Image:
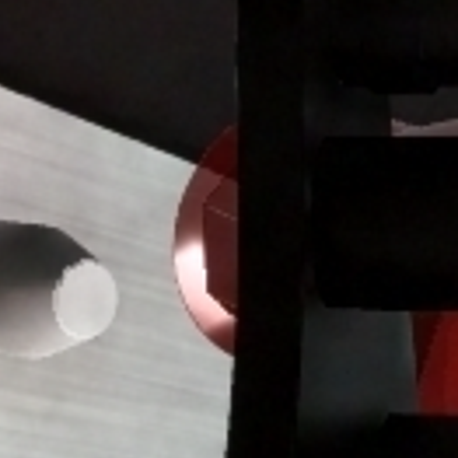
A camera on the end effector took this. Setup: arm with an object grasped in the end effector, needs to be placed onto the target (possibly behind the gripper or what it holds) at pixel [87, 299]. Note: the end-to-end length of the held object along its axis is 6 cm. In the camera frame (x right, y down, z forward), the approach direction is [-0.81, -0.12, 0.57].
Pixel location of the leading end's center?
(299, 235)
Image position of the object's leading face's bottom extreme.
(269, 368)
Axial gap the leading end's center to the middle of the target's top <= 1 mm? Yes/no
No
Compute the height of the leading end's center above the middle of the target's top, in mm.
25
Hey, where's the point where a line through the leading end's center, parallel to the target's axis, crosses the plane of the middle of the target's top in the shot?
(127, 215)
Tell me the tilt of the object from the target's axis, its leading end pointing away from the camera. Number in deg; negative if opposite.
13
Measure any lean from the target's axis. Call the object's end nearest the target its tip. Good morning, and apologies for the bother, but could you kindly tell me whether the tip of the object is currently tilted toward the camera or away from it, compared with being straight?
Away
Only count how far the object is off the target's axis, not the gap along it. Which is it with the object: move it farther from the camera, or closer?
Move it closer to the camera, 4 mm.
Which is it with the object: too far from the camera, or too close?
Too far from the camera, 4 mm.
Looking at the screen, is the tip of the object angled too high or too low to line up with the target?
Too high
